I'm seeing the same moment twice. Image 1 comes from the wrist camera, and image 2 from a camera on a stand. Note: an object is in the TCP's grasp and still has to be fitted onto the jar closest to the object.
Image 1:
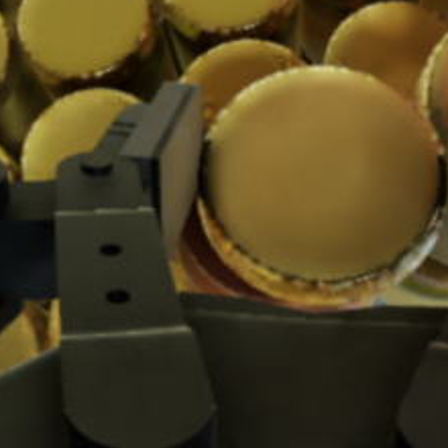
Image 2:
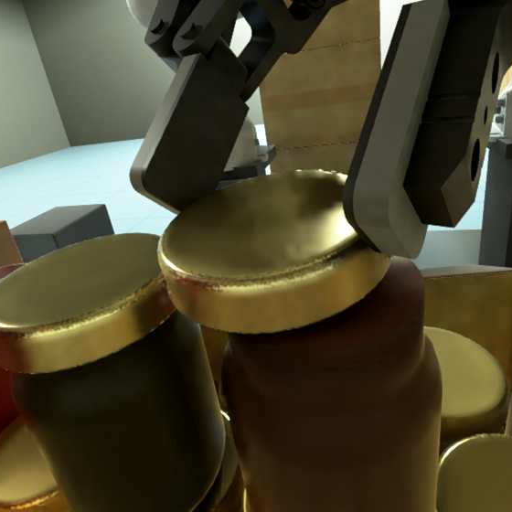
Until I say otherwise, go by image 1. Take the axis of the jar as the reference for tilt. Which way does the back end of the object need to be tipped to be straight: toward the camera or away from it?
The back end needs to be tipped toward the camera.
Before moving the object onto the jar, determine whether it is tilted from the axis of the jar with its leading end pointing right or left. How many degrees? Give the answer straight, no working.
1° left
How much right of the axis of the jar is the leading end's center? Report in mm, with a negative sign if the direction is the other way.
+10.0
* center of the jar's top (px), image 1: [274, 195]
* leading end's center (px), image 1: [322, 189]
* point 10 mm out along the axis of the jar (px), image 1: [272, 181]
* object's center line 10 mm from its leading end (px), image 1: [323, 169]
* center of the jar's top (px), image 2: [316, 278]
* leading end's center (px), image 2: [276, 252]
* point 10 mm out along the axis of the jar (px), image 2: [313, 237]
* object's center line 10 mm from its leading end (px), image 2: [267, 214]
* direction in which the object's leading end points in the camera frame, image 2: [0.22, 0.87, 0.44]
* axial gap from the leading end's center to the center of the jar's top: 4.6 mm
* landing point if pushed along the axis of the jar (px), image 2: [278, 269]
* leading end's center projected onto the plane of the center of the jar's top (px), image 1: [321, 196]
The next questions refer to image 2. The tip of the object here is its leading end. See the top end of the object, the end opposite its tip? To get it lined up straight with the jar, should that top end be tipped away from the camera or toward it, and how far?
Away from the camera, 5 degrees.
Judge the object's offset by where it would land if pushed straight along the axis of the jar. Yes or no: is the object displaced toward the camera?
No
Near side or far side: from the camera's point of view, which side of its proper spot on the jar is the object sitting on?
Far side
